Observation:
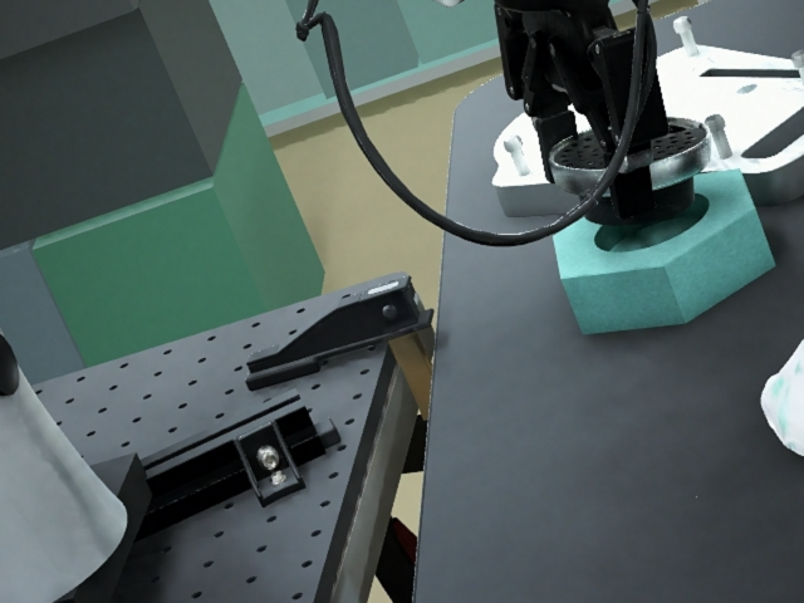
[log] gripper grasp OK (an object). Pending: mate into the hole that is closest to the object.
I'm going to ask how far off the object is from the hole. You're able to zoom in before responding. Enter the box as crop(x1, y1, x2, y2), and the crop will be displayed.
crop(530, 90, 770, 330)
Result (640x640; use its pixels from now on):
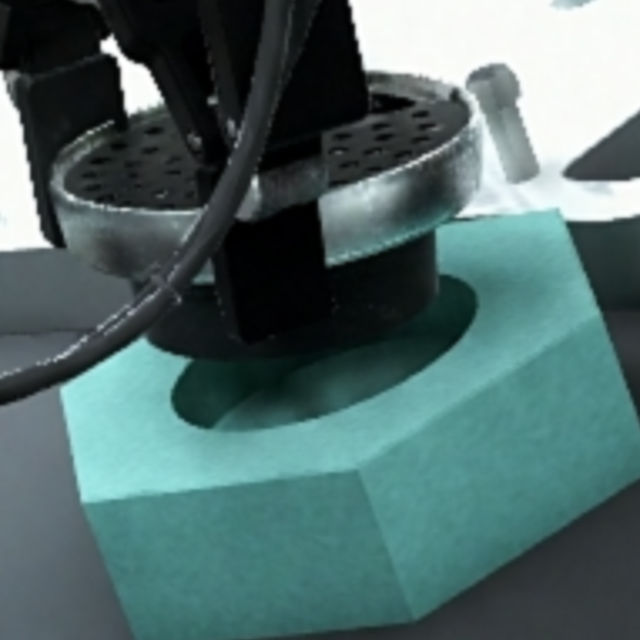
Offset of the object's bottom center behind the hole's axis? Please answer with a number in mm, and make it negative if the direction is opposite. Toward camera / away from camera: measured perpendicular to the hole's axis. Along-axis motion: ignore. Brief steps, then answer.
Bottom at (290, 309), hole at (323, 350)
Gap along the axis ≈ 8.4 mm
Pushed straight in, it lands at (303, 344)
Its miss has a component of 12.2 px away from the viewer
Scale that way ≈ 1.8 px/mm
Offset = 12.2 / 1.8 = 6.8 mm
Answer: 6.8
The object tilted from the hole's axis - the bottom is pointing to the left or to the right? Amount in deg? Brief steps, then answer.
Bottom at (290, 309)
10 mm back along its center line: (282, 263)
If it were straight, that would be at (274, 267)
The difference has a component of 9.0 px to the right
At about 4.9 px/mm, that's 9.0 / 4.9 = 1.8 mm
Its top leans asin(1.8 / 10) = 10° that way, so its bottom points to the left
Answer: Left, 10°
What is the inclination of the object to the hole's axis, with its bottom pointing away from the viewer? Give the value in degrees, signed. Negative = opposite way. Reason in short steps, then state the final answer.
If it were straight, the object would be seen about 69° from end-on
It's seen about 73° from end-on
Its top leans 73 - 69 = 4° away from the viewer, so its bottom points toward the viewer
Answer: -4
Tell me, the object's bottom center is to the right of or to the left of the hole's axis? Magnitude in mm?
Left, 3.3 mm
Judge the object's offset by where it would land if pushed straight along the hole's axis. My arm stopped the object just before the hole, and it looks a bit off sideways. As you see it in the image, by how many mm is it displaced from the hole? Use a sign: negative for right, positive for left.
+3.3 mm
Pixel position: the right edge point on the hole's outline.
(477, 292)
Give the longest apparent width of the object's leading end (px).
299 px
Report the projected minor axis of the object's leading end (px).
91 px
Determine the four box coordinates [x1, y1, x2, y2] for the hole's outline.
[171, 272, 477, 431]
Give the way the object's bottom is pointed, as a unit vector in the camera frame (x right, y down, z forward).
[0.18, 0.93, 0.32]
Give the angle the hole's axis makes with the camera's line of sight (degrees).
68°
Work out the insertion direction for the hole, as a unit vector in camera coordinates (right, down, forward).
[0.36, 0.86, 0.37]
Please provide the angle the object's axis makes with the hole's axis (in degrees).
11°
